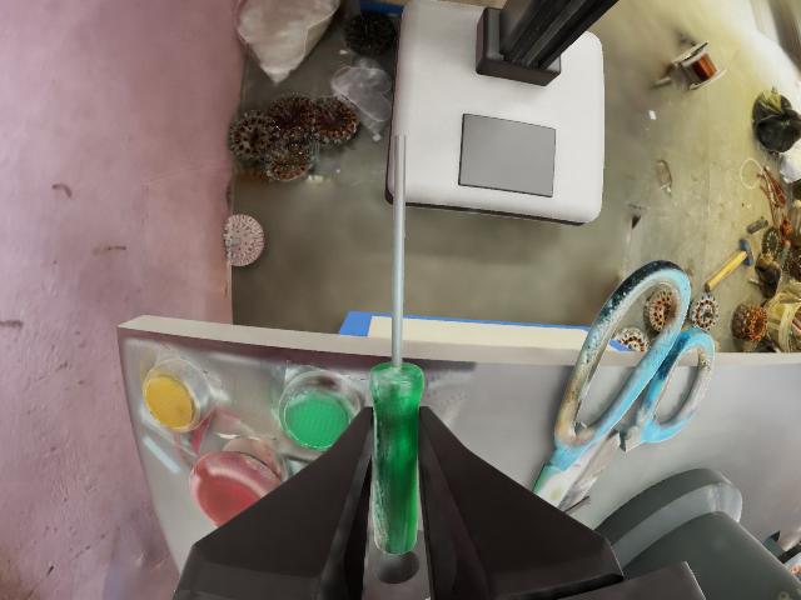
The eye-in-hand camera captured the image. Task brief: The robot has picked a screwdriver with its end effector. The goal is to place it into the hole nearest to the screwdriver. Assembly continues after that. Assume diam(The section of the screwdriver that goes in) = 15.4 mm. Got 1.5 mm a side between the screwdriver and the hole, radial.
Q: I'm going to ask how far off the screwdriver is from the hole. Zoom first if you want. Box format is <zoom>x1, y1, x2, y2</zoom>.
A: <zoom>280, 390, 490, 600</zoom>
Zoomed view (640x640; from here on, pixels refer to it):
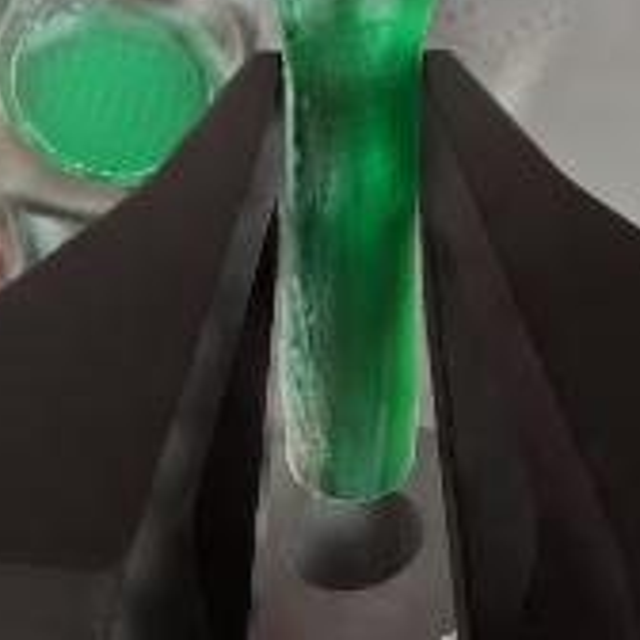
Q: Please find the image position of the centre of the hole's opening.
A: (353, 537)
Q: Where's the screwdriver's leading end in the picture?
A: (350, 477)
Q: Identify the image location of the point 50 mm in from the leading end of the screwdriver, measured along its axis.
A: (352, 148)
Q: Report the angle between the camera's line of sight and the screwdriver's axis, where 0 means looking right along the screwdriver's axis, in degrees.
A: 42°
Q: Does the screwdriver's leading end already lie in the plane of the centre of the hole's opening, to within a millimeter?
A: no
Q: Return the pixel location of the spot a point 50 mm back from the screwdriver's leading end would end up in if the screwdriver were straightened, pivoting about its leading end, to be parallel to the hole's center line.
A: (241, 157)
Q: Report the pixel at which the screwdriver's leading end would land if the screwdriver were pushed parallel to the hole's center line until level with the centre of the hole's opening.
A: (371, 534)
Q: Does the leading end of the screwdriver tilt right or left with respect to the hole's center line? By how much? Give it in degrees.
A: left, 13°
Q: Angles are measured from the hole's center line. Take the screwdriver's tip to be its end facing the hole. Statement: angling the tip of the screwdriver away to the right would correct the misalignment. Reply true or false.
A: true
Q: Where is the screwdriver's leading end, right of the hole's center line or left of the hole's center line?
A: right
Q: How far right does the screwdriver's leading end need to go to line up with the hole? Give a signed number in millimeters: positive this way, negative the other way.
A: -2.3
